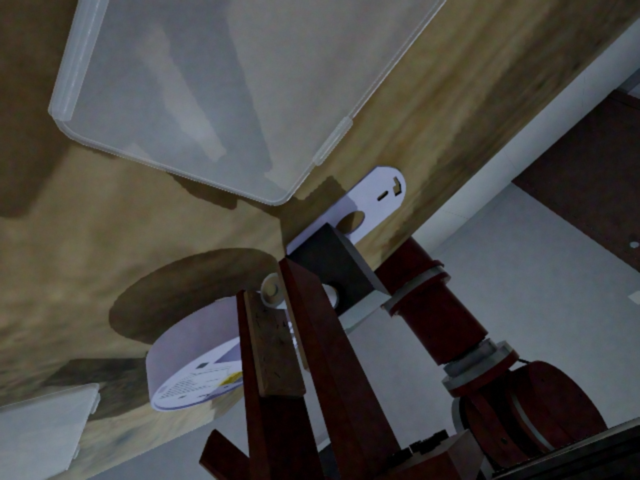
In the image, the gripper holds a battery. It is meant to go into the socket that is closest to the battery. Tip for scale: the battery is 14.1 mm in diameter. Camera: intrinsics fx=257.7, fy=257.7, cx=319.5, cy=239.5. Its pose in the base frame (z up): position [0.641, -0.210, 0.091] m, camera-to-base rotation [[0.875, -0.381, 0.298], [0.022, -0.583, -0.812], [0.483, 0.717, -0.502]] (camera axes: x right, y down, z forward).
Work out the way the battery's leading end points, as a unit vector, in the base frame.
[0.57, -0.82, 0.00]

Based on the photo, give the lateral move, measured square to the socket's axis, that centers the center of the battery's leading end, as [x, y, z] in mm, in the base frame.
[1.8, 1.2, -1.8]

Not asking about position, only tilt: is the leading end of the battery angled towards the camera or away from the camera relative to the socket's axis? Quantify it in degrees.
1.4° towards

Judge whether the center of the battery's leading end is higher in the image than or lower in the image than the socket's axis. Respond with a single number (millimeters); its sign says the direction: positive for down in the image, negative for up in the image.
+3

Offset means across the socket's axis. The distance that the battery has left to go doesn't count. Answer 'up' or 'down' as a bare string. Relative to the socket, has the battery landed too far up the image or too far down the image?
down
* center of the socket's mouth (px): [332, 294]
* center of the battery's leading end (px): [328, 298]
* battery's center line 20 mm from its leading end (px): [309, 295]
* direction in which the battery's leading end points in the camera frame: [0.48, 0.26, 0.84]
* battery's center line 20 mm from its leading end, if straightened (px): [310, 294]
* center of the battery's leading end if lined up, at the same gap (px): [329, 293]
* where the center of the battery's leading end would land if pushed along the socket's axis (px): [331, 299]
